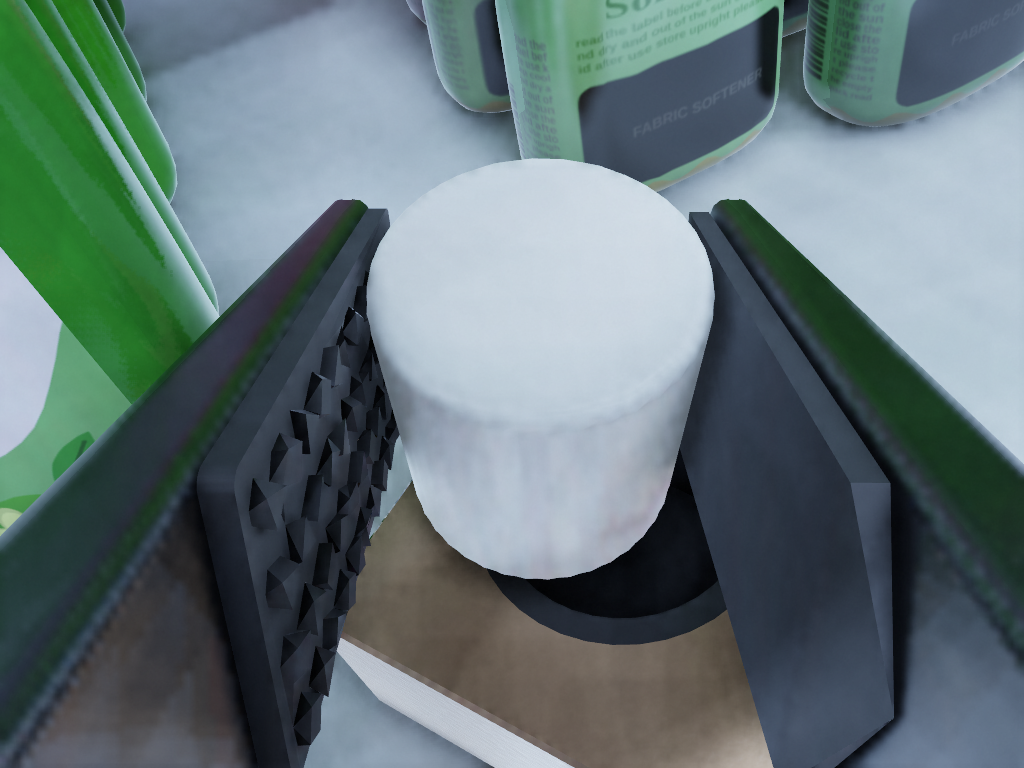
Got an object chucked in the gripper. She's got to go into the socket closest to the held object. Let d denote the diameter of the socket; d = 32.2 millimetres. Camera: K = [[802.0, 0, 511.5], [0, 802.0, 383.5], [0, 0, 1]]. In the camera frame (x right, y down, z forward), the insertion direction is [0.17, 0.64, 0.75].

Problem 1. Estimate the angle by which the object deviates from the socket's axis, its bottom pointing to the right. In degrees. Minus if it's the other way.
-7
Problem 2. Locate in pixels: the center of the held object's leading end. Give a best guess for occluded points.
(541, 458)
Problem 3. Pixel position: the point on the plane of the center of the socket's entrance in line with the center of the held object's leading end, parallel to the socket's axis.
(553, 506)
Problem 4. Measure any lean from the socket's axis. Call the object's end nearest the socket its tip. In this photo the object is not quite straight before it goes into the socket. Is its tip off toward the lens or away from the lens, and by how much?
Away from the lens, 8°
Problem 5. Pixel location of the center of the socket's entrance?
(619, 499)
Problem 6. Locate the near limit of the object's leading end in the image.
(559, 582)
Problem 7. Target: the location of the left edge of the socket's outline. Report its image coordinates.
(497, 521)
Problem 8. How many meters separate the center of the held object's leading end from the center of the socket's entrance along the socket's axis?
0.011 m
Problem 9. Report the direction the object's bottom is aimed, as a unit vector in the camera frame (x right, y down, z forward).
[0.04, 0.55, 0.84]
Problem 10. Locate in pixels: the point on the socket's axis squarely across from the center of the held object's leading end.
(613, 449)
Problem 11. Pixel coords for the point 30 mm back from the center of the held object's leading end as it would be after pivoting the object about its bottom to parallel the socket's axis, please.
(494, 274)
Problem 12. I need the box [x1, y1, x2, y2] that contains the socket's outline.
[497, 401, 749, 617]
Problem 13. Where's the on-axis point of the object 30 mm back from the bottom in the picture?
(539, 300)
